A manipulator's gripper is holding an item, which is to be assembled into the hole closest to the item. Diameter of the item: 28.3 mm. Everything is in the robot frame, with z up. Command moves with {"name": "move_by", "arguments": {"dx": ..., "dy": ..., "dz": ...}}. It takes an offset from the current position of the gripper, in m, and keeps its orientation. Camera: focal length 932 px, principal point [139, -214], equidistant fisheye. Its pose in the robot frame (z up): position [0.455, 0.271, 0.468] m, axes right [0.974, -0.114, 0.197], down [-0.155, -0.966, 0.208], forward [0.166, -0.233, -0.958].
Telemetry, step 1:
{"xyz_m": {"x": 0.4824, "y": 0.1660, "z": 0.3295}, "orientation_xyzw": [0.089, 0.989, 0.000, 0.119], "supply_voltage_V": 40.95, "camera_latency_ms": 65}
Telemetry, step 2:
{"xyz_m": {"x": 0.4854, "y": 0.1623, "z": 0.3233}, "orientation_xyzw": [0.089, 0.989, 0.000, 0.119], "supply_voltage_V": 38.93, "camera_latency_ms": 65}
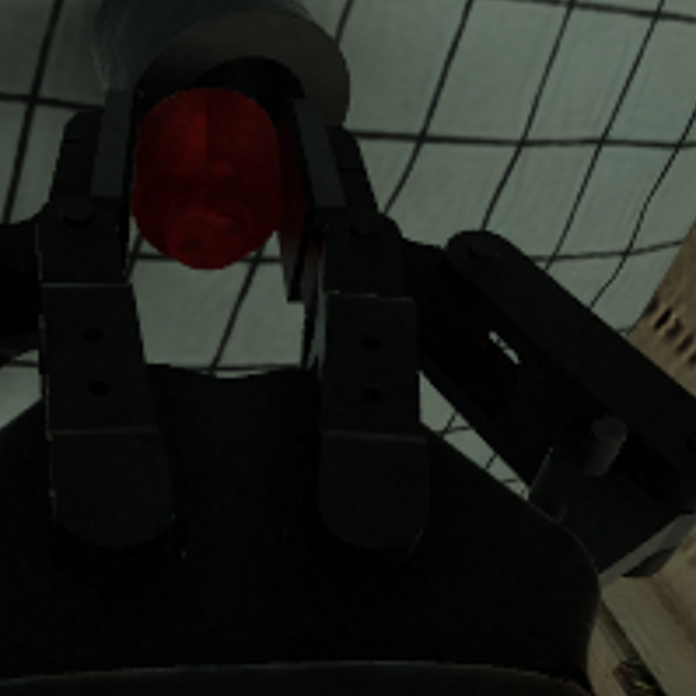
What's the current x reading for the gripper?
0.4854
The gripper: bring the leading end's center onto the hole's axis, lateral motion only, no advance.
{"name": "move_by", "arguments": {"dx": 0.0100, "dy": -0.0024, "dz": 0.0000}}
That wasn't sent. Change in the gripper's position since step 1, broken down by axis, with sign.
{"x": 0.0030, "y": -0.0037, "z": -0.0062}
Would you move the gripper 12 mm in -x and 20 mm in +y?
{"name": "move_by", "arguments": {"dx": -0.0120, "dy": 0.0200, "dz": 0.0000}}
